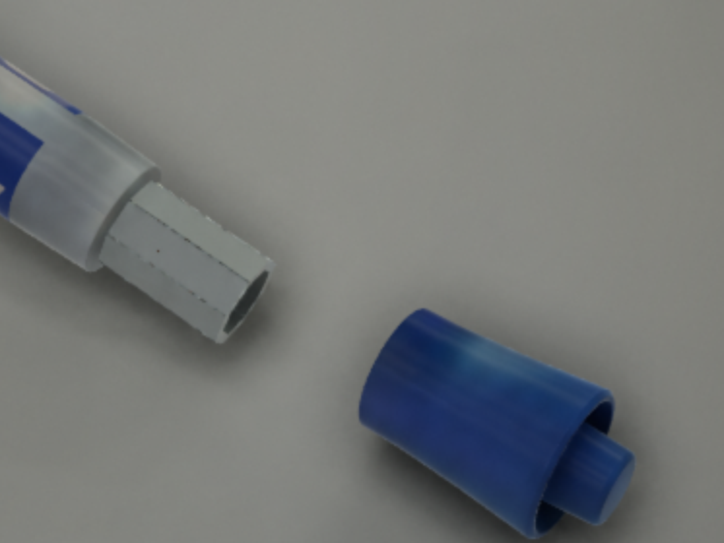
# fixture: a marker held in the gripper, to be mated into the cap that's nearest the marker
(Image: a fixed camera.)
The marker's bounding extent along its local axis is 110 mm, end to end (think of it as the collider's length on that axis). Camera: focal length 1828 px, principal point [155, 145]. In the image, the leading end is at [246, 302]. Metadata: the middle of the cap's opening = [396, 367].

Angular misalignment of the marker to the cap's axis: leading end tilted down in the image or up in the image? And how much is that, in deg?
5° down
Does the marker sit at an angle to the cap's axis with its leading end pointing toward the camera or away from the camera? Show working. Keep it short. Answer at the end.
Leading end at [246, 302]
30 mm back along its center line: [54, 171]
If it were straight, that would be at [62, 199]
The difference has a component of 26.3 px toward the camera
At about 3.88 px/mm, that's 26.3 / 3.88 = 6.8 mm
Its rear end leans asin(6.8 / 30) = 13° that way, so its leading end points away from the camera
Answer: Away
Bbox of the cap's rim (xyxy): [361, 314, 428, 421]
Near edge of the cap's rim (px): [378, 357]
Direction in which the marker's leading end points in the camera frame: [0.80, 0.54, -0.26]
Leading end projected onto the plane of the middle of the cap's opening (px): [388, 383]
